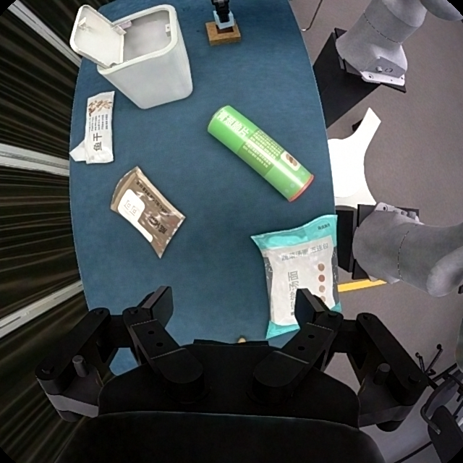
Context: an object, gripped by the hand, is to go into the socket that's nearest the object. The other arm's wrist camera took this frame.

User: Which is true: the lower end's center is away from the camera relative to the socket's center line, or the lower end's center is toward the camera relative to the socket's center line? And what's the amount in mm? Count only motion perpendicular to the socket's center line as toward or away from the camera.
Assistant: Hard to tell from this view: probably between 13.0 mm toward and 5.0 mm away. A closer look or another angle would help.

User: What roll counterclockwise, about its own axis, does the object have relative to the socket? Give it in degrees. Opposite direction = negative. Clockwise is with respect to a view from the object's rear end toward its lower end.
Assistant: +7.4

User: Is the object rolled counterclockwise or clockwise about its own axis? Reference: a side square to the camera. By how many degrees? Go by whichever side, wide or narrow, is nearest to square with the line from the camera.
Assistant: counterclockwise, 10.7°

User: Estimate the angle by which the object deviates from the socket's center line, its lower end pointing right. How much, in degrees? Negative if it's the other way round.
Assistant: +4.8

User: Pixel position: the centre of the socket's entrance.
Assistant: [224, 28]

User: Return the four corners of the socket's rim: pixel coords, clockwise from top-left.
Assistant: [215, 24], [230, 22], [233, 31], [217, 33]

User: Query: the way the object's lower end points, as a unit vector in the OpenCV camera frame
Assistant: [0.10, -0.12, 0.99]

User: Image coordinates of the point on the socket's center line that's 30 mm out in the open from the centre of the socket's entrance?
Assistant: [223, 19]

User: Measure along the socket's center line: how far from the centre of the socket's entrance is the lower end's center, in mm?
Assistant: Unclear at this size: about 0 to 27 mm. A closer look would settle it.

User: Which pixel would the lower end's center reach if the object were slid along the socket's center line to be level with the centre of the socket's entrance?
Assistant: [225, 28]
